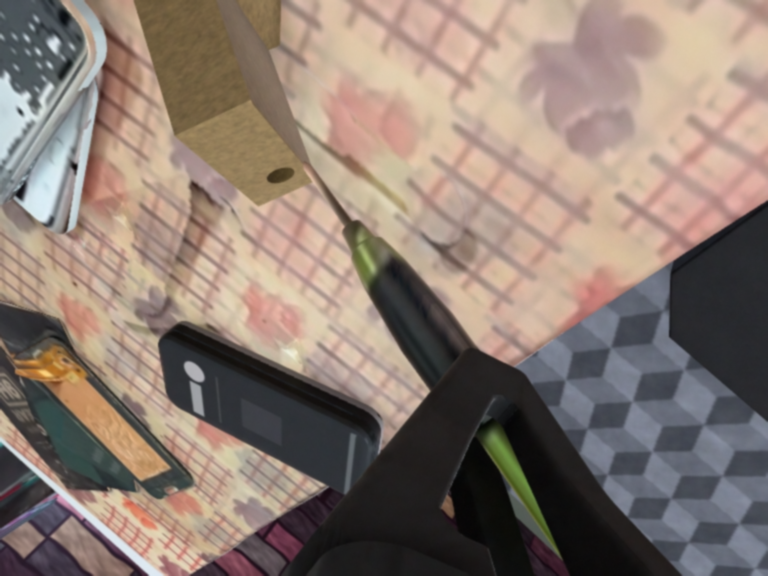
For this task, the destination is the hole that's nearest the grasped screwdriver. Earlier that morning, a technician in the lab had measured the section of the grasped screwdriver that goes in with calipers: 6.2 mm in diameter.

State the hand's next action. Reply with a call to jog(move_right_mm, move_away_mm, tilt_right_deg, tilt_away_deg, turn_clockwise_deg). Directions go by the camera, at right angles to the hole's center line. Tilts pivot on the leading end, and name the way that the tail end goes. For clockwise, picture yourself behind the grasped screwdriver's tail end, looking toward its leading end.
jog(-7.3, 6.5, -12, 14, 0)
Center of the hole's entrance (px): [280, 175]
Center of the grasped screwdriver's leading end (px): [303, 162]
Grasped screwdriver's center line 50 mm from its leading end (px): [399, 294]
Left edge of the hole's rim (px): [267, 180]
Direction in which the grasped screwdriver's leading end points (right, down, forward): [-0.51, -0.72, 0.47]
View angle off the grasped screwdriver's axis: 49 degrees
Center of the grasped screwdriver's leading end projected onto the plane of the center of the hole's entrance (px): [301, 156]
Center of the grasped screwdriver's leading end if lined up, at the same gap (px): [282, 181]
